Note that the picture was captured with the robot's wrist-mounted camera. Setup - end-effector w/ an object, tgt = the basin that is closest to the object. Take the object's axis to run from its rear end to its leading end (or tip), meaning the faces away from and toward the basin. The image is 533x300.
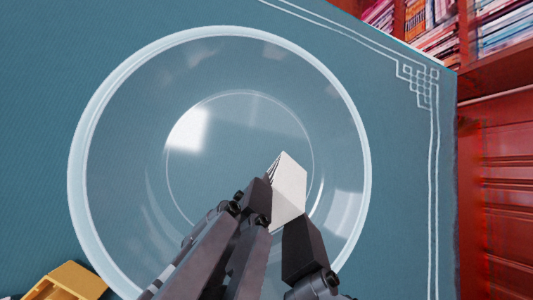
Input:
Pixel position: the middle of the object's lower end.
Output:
[272, 191]
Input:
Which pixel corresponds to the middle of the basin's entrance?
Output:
[258, 161]
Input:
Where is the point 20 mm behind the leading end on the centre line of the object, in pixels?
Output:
[282, 196]
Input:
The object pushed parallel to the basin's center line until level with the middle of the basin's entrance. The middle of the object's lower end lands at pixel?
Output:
[271, 191]
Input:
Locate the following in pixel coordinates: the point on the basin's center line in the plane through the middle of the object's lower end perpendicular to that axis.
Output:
[259, 161]
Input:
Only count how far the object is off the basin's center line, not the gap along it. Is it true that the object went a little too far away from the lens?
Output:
Yes
